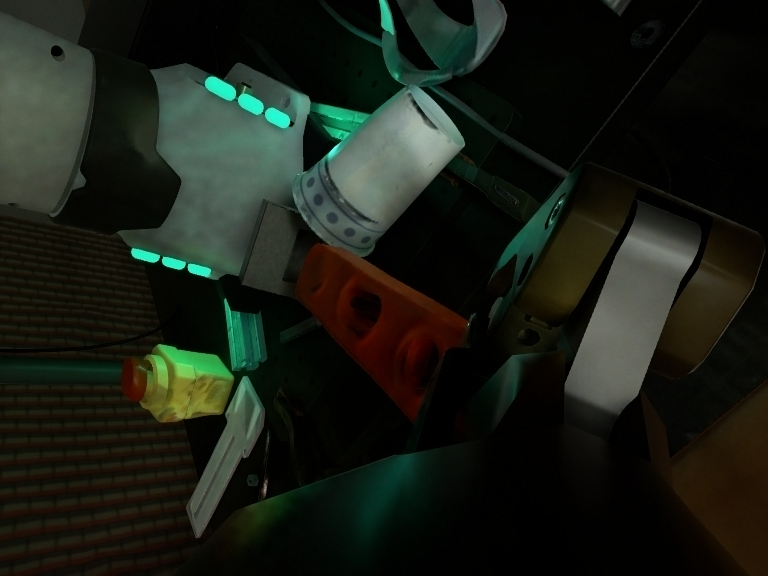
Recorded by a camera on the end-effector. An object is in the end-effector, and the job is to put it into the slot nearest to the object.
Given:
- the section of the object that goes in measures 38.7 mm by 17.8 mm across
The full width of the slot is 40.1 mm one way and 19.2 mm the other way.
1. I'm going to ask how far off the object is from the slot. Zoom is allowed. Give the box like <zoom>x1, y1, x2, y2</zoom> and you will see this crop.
<zoom>230, 160, 450, 380</zoom>
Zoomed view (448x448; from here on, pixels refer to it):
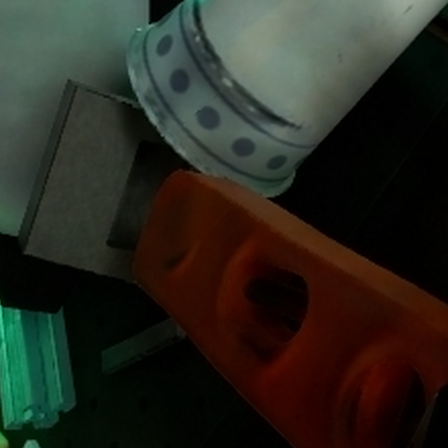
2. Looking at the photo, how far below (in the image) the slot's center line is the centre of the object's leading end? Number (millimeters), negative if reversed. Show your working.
Leading end at (172, 222), slot at (150, 198)
Gap along the axis ≈ 37.6 mm
Pushed straight in, it lands at (150, 198)
Its miss has a component of 0.3 px up in the image
Scale that way ≈ 2.88 px/mm
Offset = 0.3 / 2.88 = 0.1 mm
Final answer: -0.1
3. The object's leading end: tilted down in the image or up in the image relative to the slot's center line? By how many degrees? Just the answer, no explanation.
Up, 6°
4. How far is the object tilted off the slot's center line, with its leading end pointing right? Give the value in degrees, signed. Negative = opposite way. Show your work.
Leading end at (172, 222)
50 mm back along its center line: (243, 278)
If it were straight, that would be at (211, 263)
The difference has a component of 33.1 px right
At about 3.74 px/mm, that's 33.1 / 3.74 = 8.9 mm
Its tail end leans asin(8.9 / 50) = 10° that way, so its leading end points left
Final answer: -10
